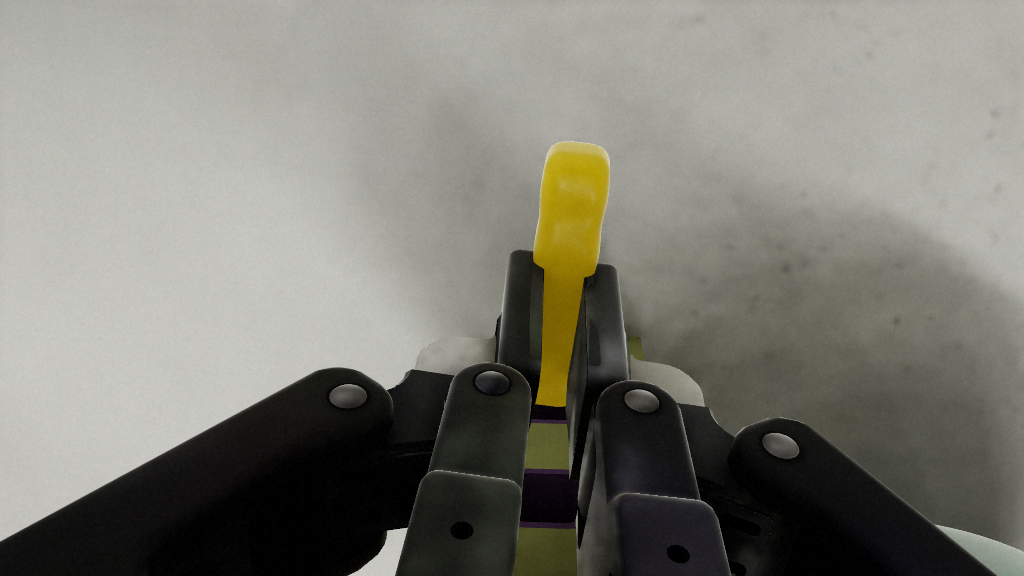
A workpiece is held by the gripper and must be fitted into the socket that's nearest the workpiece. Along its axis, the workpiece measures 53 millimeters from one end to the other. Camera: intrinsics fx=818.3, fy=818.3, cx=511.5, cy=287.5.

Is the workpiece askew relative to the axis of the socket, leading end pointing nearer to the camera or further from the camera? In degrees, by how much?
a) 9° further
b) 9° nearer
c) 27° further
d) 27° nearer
a
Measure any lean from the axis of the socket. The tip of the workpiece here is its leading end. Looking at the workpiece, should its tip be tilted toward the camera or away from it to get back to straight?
toward
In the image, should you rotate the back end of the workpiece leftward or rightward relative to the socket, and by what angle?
Leftward, 6°
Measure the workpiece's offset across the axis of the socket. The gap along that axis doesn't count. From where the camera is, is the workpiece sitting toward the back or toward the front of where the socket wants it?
back
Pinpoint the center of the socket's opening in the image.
[545, 496]
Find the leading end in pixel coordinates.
[546, 394]
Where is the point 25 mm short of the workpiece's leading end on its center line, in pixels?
[560, 288]
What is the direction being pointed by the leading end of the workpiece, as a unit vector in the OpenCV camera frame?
[-0.08, 0.86, 0.50]
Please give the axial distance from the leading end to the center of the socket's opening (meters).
0.0221
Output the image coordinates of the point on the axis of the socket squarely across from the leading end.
[545, 402]
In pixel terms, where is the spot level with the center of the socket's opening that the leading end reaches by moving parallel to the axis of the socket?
[546, 487]
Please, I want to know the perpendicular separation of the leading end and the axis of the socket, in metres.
0.0034
